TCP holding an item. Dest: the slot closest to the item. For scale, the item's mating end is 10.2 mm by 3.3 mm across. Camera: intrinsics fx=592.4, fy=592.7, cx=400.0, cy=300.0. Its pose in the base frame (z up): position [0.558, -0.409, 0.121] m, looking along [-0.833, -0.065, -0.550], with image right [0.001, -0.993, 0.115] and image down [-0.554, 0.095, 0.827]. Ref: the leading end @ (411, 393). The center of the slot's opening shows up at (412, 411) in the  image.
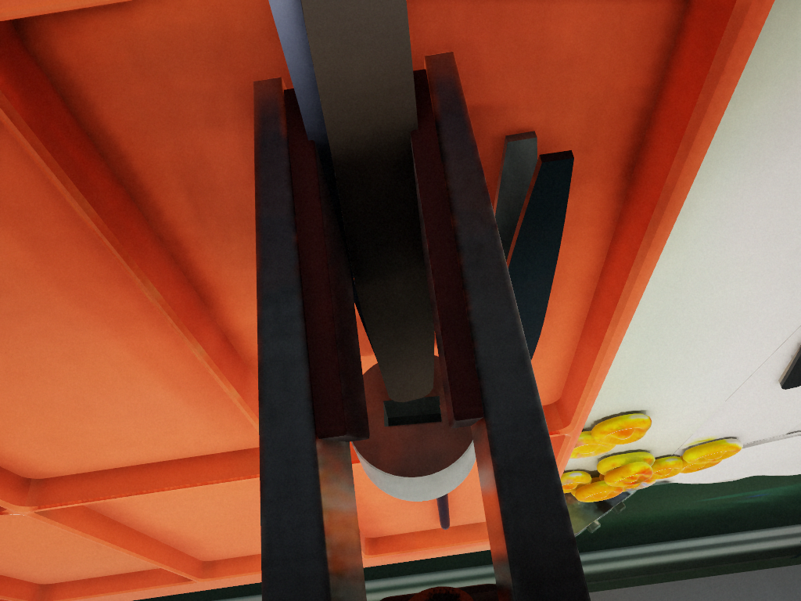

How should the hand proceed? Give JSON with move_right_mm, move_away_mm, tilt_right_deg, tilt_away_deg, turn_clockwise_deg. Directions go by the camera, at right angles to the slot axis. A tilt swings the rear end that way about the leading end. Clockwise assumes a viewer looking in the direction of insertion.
{"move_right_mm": -0.5, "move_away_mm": 0.1, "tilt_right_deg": 0, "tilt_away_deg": 0, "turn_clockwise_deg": 9}
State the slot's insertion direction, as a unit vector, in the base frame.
[-1.00, -0.09, 0.00]
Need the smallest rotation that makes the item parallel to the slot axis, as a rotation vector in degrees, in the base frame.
[0, 0, 0]
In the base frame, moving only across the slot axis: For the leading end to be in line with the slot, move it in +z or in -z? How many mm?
0.0 mm
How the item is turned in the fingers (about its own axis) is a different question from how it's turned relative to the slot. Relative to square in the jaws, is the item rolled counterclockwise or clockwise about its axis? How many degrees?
counterclockwise, 6°
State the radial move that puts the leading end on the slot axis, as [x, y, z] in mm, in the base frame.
[0.0, 0.5, 0.0]
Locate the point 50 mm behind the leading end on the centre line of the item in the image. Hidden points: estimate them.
(384, 253)
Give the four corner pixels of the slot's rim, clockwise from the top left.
(383, 400), (439, 395), (441, 421), (384, 426)
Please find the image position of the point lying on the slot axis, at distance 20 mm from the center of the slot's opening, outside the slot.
(405, 373)
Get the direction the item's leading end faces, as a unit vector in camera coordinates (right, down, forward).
[0.09, 0.55, 0.83]
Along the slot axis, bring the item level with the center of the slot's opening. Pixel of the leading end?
(414, 410)
